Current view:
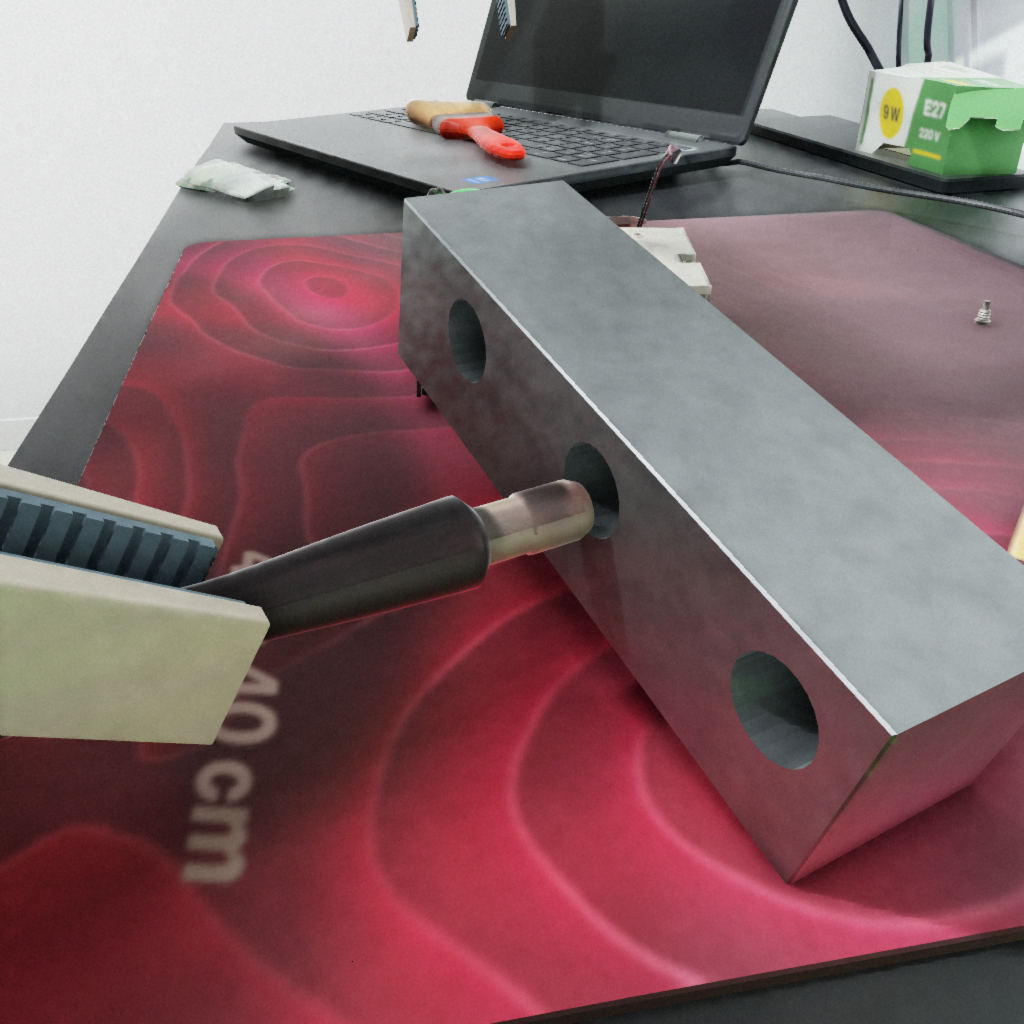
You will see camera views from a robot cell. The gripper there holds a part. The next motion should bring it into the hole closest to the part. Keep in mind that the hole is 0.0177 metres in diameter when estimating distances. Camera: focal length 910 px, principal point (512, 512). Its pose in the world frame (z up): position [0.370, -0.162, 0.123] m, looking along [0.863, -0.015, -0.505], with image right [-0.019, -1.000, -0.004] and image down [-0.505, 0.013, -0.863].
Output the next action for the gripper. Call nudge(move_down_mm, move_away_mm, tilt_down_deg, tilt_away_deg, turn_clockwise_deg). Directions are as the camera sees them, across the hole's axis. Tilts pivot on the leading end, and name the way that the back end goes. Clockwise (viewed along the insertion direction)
nudge(-2.2, -1.9, 0, 0, 0)
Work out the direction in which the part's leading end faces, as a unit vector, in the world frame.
[0.47, -0.88, 0.00]
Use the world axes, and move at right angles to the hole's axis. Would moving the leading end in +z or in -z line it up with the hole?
+z
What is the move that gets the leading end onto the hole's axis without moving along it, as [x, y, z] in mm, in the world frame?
[-0.3, -0.1, 2.9]
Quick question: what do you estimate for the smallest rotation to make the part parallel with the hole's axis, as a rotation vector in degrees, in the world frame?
[0, 0, 0]
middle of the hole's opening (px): (590, 490)
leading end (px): (580, 506)
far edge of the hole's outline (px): (567, 497)
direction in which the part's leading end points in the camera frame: [0.88, -0.25, 0.41]
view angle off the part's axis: 61 deg
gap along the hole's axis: 1.9 mm
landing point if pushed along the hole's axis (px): (589, 504)
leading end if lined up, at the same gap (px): (581, 493)
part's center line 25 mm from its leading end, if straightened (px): (454, 543)
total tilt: 0 deg
